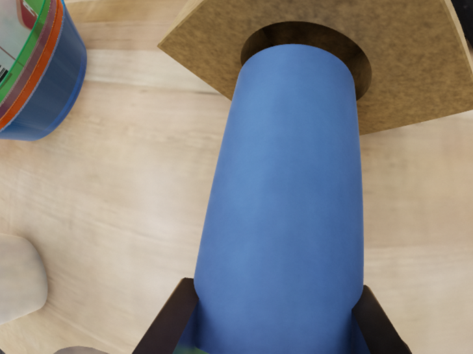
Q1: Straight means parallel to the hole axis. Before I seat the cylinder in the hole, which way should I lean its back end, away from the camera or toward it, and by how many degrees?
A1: Away from the camera, by 6.1 degrees.
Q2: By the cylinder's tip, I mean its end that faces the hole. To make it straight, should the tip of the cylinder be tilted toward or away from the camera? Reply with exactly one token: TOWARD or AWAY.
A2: TOWARD
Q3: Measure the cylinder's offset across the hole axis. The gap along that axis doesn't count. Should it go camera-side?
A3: Yes.
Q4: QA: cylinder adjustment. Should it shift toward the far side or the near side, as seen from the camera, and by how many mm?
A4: Near side, 4 mm
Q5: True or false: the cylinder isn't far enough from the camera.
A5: False
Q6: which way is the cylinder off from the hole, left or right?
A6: left
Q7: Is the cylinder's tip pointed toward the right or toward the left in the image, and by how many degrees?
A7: Toward the left, 7.0°
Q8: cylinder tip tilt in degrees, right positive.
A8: -7.0
